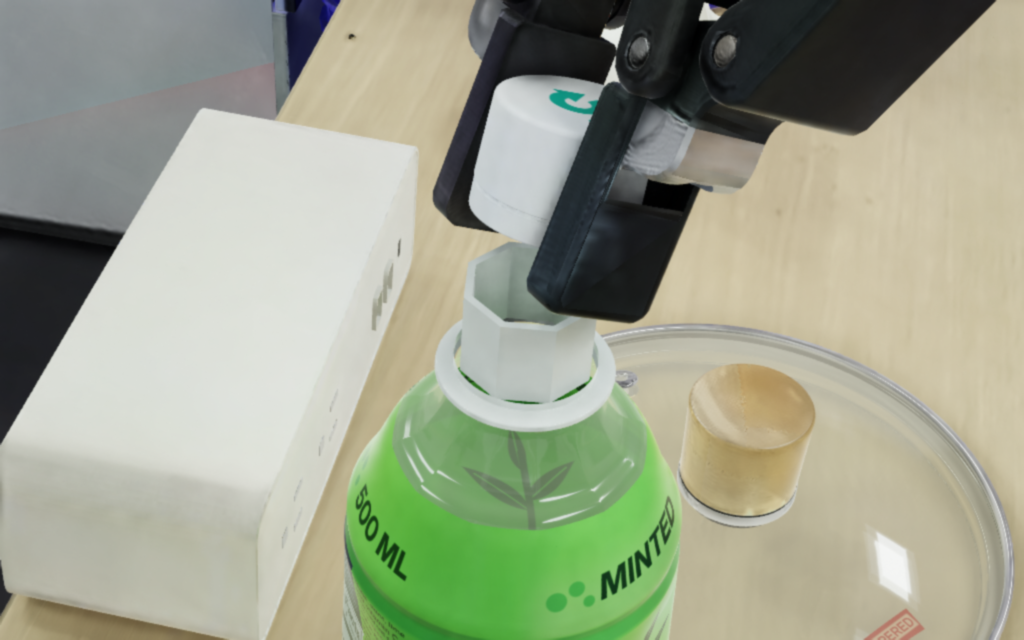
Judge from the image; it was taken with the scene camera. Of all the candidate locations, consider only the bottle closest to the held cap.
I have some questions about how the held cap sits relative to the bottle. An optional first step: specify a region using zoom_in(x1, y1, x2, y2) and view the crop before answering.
zoom_in(320, 20, 710, 410)
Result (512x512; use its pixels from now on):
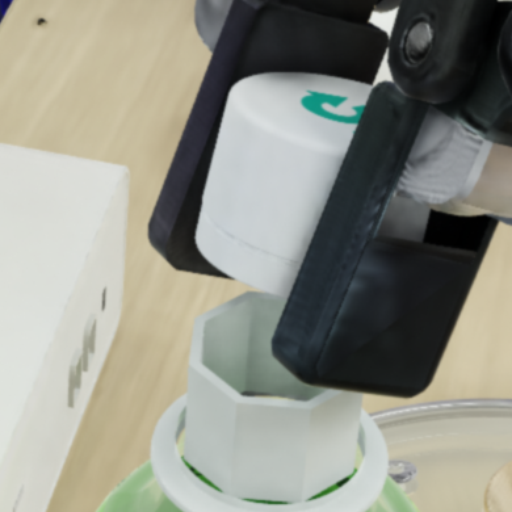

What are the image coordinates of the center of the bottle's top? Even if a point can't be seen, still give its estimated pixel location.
[278, 347]

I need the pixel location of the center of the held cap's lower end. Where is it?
[308, 261]

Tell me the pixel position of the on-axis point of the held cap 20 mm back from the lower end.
[343, 116]

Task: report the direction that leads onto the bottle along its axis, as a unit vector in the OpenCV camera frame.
[-0.06, 0.75, 0.66]

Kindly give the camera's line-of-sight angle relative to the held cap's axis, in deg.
68°

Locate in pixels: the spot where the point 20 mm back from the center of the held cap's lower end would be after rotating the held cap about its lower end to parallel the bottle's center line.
[320, 133]

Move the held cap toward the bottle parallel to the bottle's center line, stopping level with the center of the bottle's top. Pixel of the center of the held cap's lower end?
[301, 337]

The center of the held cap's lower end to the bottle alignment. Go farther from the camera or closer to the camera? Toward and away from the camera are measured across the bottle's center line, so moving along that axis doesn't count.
Closer

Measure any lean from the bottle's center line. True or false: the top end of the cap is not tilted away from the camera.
False

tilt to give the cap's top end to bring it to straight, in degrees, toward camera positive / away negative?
+16°

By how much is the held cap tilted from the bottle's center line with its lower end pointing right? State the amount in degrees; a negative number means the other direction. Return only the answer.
-8
